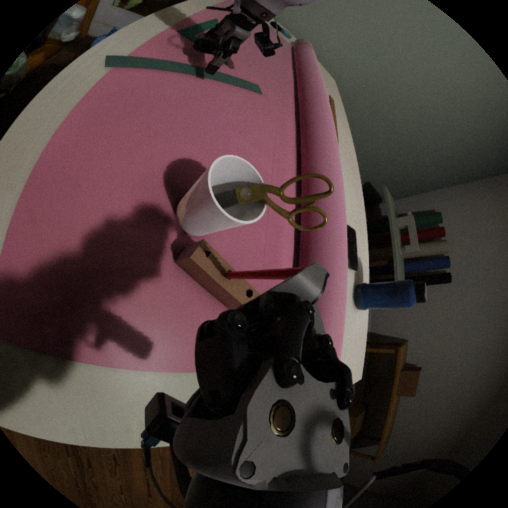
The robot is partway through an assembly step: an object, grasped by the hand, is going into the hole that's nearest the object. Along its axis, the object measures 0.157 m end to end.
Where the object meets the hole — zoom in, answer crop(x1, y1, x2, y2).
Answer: crop(170, 220, 270, 320)
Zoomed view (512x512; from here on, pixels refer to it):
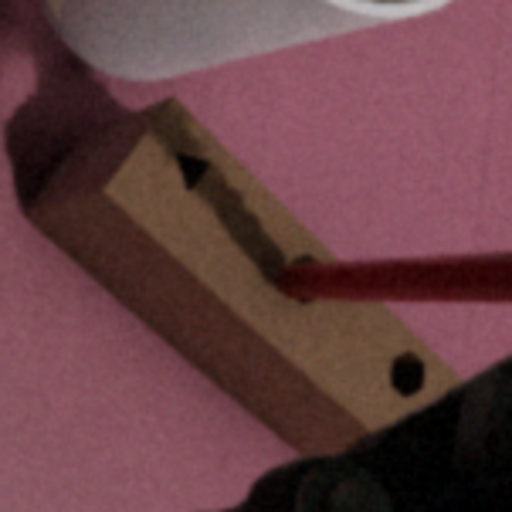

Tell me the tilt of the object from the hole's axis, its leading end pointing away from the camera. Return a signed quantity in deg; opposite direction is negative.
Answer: 13

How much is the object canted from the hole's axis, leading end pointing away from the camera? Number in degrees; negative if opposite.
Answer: 13

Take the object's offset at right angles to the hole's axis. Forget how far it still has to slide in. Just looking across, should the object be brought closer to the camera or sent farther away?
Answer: farther away

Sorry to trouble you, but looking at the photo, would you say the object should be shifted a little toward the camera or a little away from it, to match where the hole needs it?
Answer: away

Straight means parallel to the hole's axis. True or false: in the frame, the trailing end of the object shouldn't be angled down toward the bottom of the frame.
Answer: True

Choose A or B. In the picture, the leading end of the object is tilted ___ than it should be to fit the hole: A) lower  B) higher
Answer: B
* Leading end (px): (291, 281)
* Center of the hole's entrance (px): (305, 278)
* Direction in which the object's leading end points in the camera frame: [-0.48, 0.10, 0.87]
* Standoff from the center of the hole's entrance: 3.3 mm
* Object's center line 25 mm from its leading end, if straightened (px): (353, 274)
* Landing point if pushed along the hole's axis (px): (283, 282)
